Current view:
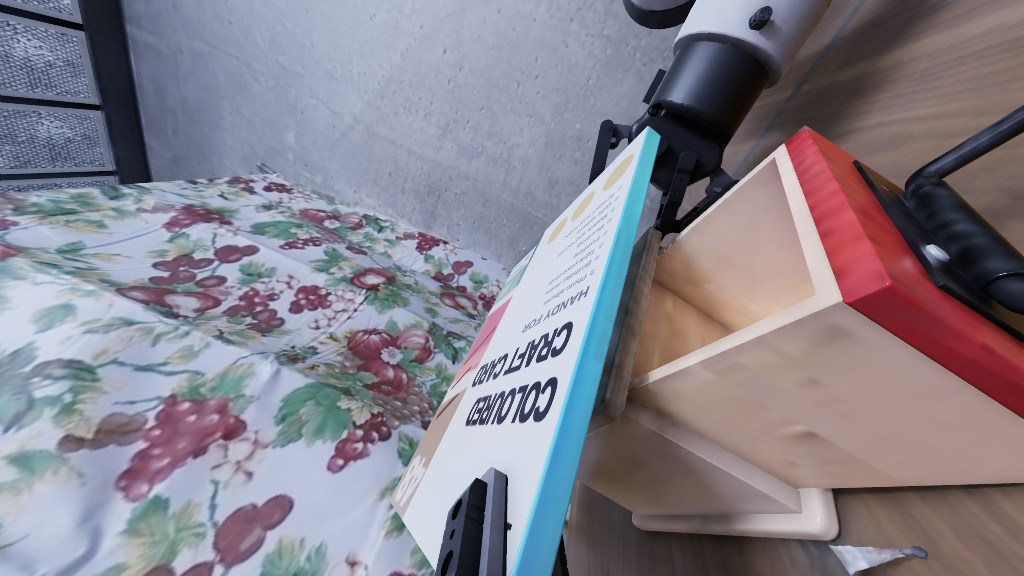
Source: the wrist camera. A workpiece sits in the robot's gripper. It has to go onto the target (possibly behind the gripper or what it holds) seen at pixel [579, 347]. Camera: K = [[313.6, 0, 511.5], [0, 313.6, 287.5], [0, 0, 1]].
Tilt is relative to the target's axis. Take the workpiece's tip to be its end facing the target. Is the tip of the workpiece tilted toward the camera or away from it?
away
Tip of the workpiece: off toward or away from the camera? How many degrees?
Away, 15°
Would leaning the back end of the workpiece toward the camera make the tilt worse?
Yes
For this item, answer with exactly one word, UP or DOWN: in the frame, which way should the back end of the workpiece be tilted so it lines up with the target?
DOWN
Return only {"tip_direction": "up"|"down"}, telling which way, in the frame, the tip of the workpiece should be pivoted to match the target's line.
{"tip_direction": "up"}
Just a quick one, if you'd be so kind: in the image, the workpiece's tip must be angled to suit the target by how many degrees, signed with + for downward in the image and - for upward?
-4°
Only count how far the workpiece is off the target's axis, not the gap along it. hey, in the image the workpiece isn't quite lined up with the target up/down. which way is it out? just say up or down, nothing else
down
